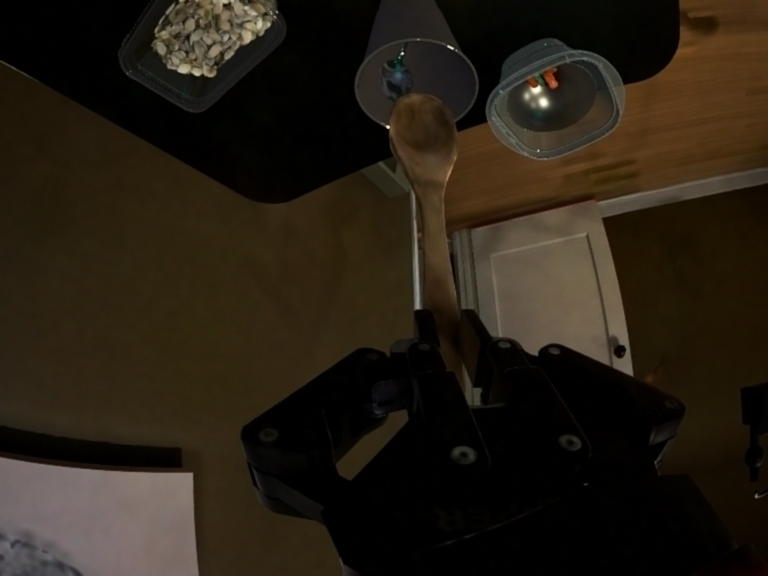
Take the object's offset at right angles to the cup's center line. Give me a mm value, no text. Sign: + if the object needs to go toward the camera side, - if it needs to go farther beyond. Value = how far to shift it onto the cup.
-4.4
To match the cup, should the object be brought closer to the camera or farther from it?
Farther
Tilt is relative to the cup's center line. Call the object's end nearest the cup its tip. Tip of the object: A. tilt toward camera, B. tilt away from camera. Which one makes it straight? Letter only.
A
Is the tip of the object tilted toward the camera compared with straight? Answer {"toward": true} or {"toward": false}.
{"toward": false}
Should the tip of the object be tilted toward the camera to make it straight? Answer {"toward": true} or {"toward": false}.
{"toward": true}
